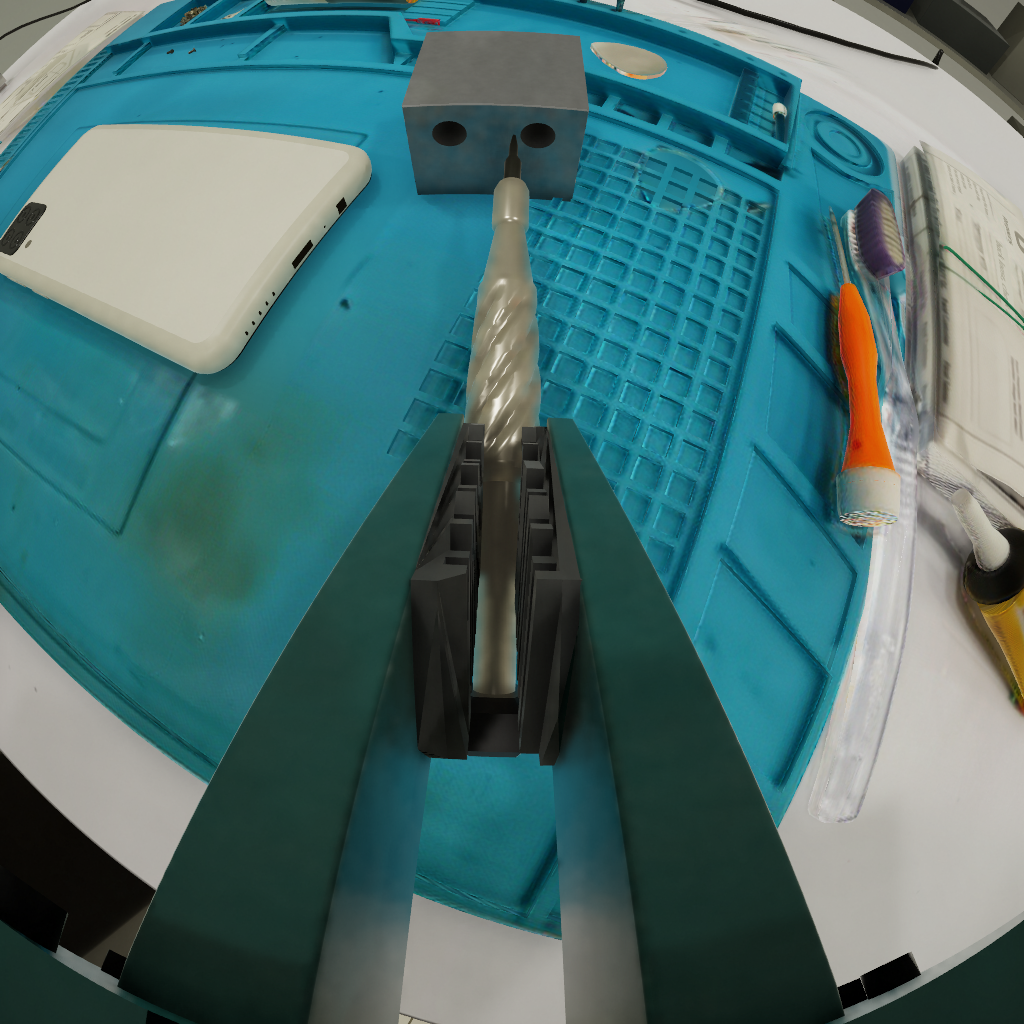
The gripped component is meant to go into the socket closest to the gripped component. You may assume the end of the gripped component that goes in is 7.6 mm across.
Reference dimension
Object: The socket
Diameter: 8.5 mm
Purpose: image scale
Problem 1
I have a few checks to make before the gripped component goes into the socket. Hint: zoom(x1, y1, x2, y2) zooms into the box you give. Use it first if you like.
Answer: zoom(410, 70, 560, 220)
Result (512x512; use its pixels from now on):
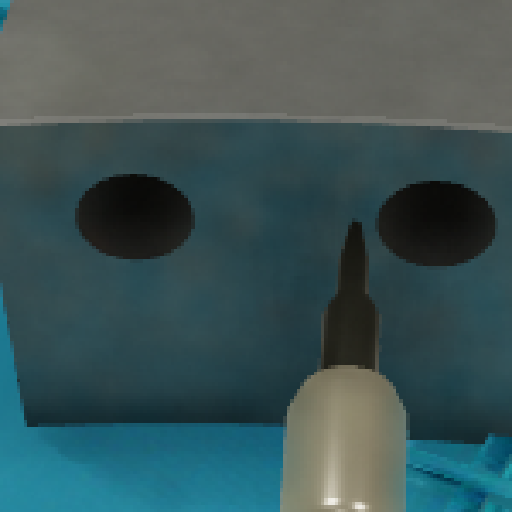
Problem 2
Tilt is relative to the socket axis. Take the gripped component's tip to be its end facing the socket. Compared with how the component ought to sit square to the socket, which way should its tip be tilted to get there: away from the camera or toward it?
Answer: Away from the camera
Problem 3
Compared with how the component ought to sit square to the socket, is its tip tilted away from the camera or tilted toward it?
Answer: Toward it
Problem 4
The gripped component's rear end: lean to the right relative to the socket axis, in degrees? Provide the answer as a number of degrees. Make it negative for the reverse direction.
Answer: 0
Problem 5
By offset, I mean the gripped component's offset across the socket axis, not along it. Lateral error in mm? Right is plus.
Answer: -6 mm
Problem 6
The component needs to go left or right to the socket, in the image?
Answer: Right
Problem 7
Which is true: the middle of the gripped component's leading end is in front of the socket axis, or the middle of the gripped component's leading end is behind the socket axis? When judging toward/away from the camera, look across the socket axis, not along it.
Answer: In front
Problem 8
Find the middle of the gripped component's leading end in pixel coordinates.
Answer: (355, 224)
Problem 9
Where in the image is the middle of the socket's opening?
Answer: (436, 225)
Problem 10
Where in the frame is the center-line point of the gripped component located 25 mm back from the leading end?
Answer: (344, 476)
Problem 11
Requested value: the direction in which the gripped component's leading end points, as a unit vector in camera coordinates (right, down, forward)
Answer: [0.03, -0.99, 0.11]
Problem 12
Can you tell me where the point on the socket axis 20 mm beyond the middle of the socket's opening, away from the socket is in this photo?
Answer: (435, 403)
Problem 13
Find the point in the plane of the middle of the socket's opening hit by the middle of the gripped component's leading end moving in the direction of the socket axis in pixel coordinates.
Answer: (356, 200)
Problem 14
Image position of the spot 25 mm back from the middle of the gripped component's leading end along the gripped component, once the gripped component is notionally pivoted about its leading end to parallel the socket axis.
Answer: (342, 462)
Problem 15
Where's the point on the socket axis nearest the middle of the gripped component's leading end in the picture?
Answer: (436, 249)
